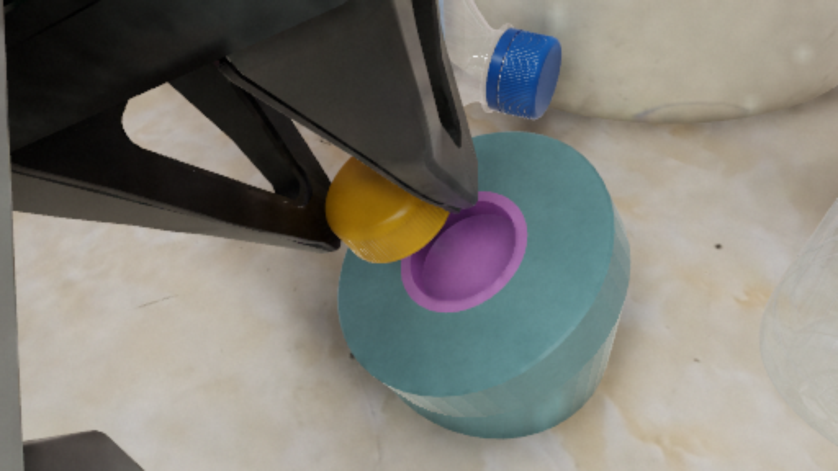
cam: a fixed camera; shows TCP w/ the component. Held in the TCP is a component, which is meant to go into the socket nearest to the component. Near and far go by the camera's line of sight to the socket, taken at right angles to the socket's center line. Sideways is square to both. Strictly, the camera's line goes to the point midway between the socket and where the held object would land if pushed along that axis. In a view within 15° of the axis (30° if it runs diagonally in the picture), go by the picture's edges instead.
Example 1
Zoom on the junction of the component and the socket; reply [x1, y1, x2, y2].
[320, 100, 560, 340]
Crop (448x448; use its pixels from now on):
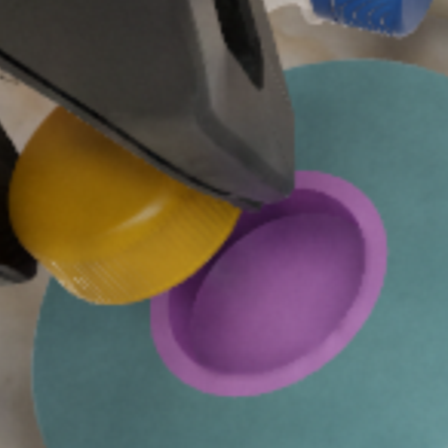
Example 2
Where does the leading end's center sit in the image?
[147, 203]
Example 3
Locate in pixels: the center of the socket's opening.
[263, 278]
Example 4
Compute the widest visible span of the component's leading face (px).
234
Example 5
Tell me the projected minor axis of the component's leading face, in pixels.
156
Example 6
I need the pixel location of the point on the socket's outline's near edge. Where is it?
[322, 342]
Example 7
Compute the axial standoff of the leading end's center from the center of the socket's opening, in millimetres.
24.5
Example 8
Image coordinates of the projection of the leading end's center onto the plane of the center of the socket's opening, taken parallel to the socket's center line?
[234, 297]
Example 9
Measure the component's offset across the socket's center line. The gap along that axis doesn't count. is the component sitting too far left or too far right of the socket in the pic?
too far left
